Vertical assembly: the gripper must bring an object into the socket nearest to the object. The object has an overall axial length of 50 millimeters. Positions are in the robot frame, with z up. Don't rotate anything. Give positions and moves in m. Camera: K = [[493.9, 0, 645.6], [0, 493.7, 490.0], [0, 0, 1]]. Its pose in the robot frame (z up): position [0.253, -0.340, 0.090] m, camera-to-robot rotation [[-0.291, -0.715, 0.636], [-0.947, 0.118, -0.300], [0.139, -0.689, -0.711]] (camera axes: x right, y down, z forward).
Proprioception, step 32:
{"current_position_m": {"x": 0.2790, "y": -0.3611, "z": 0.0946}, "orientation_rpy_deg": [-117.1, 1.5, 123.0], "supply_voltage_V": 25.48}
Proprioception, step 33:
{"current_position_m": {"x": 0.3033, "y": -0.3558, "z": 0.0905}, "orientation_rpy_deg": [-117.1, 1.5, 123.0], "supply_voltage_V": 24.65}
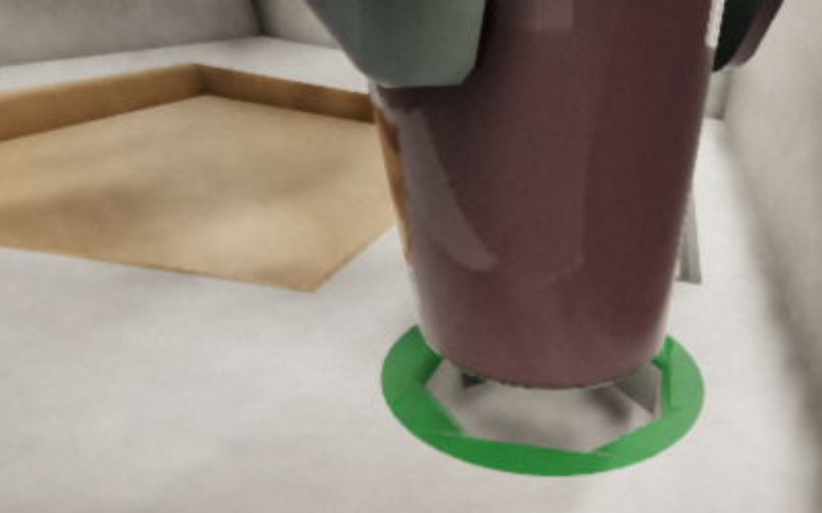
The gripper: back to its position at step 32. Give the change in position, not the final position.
{"x": -0.0243, "y": -0.0053, "z": 0.0041}
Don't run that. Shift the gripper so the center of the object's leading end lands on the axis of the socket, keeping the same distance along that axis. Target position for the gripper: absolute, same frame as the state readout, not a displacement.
{"x": 0.3049, "y": -0.3568, "z": 0.0905}
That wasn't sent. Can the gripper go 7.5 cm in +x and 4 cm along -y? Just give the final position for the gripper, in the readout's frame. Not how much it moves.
{"x": 0.3783, "y": -0.3958, "z": 0.0905}
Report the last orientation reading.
[-117.1, 1.5, 123.0]
